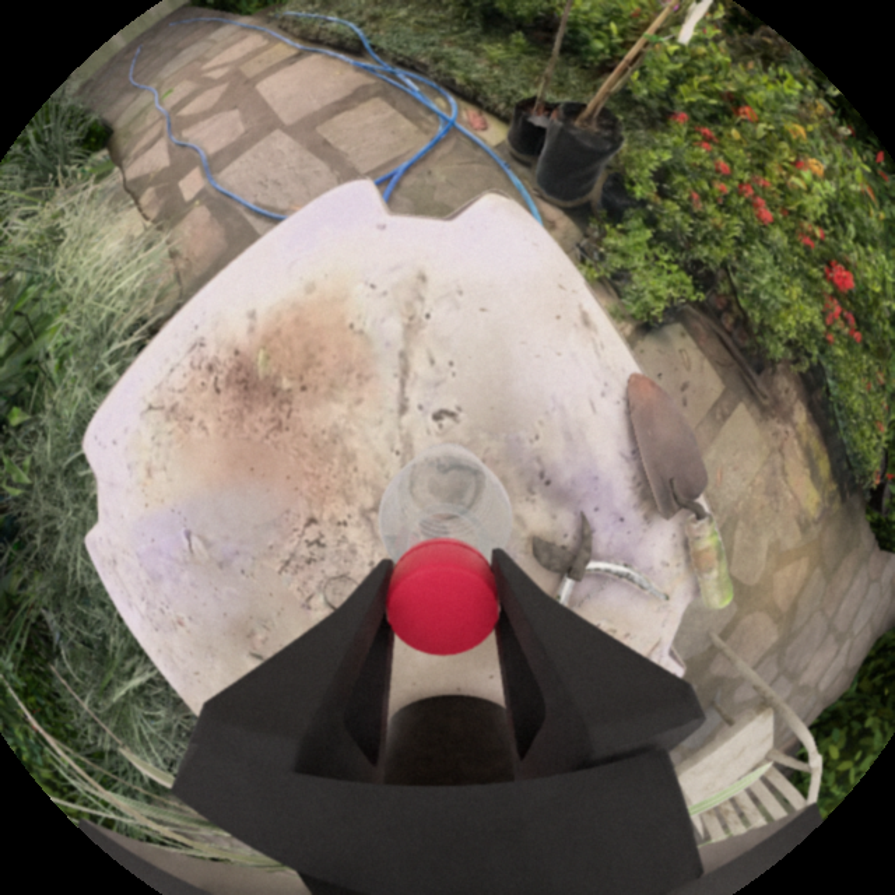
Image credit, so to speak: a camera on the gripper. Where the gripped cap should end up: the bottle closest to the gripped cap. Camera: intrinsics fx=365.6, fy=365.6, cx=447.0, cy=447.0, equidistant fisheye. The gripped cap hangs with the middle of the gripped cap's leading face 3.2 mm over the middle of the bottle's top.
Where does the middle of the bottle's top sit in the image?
(443, 564)

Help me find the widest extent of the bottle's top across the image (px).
79

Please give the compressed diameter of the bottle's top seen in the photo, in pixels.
72

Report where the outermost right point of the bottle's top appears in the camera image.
(483, 565)

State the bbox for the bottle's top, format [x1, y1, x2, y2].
[404, 527, 482, 599]

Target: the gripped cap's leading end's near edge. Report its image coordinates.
(444, 537)

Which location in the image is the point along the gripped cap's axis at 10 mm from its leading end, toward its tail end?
(442, 600)

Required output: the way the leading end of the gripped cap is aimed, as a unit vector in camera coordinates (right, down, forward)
[-0.01, -0.13, 0.99]

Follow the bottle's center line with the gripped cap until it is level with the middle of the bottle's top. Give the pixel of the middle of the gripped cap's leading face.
(443, 579)

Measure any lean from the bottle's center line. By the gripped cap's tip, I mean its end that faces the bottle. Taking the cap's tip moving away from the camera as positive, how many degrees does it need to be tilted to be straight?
5°

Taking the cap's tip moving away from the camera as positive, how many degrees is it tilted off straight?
-5°

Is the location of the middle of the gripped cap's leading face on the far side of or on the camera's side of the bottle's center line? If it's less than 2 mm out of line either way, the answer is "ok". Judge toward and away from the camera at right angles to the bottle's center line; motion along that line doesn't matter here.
far side

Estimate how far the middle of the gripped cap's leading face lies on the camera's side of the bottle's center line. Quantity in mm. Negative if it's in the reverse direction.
-5

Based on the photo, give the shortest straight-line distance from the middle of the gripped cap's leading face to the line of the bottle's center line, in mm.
5
